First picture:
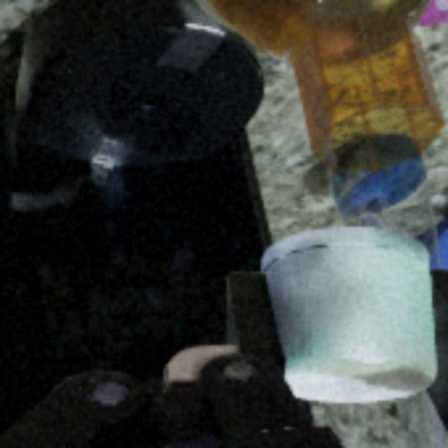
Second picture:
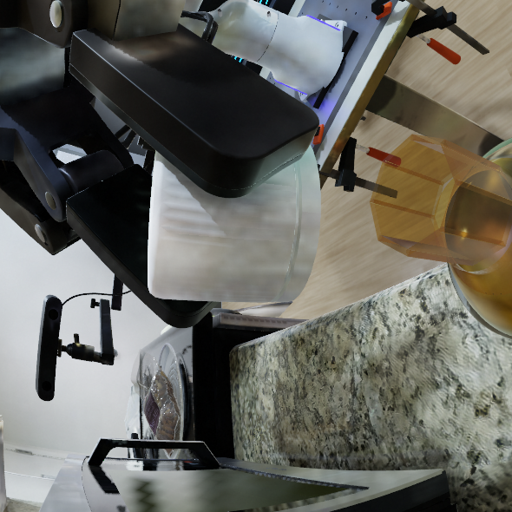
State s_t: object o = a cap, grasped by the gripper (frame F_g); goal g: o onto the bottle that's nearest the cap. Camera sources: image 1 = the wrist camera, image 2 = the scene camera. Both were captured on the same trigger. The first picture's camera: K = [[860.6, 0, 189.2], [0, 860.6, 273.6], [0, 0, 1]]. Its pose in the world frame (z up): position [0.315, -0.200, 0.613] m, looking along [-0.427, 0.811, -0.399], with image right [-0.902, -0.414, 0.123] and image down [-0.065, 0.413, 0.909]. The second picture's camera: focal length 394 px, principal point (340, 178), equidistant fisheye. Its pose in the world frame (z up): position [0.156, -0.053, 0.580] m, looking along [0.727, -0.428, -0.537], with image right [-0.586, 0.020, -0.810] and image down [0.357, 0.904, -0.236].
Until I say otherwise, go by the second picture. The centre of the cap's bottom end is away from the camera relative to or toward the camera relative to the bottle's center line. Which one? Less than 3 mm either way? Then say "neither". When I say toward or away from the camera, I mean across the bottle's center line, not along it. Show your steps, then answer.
The second picture: leading end at (285, 217), bottle at (410, 192)
The first picture: leading end at (343, 259), bottle at (378, 139)
Let g be the gap along the axis, d the offset away from the second picture's camera, and s the offset downward in the second picture
s ≈ 10.7 mm
In the second picture it looks 20.5 mm out along the axis: 0.73 g + 0.68 d - 0.06 s = 20.5
In the first picture it looks 20.5 mm out along the axis: 0.87 g - 0.47 d + 0.17 s = 20.5
Solving: g = 24.2 mm, d = 5.1 mm
So: away

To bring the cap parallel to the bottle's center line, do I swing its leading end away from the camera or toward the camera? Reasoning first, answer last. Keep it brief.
If it were straight, the cap would be seen about 64° from end-on
It's seen about 70° from end-on
Its rear end leans 70 - 64 = 6° away from the camera, so its leading end points toward the camera
So: away
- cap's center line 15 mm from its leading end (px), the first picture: (345, 333)
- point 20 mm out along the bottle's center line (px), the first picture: (400, 227)
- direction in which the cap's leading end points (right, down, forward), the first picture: [0.05, -0.92, 0.38]
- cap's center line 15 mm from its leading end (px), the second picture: (205, 211)
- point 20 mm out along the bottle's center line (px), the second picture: (332, 168)
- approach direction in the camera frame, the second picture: [0.81, 0.24, 0.54]
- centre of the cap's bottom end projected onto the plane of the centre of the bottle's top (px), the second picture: (383, 237)
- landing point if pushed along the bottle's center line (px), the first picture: (320, 153)
